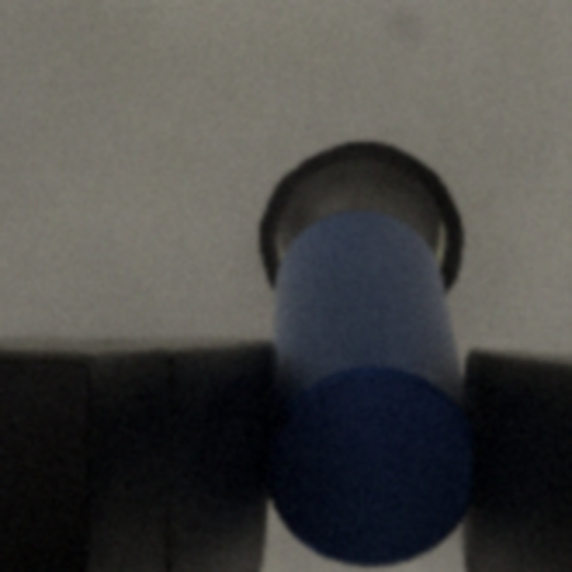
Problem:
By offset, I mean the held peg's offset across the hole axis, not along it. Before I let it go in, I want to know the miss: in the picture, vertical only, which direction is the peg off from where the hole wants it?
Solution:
Up

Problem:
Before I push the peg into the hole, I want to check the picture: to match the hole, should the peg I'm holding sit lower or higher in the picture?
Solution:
lower

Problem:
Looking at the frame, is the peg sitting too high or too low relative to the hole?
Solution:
Too high
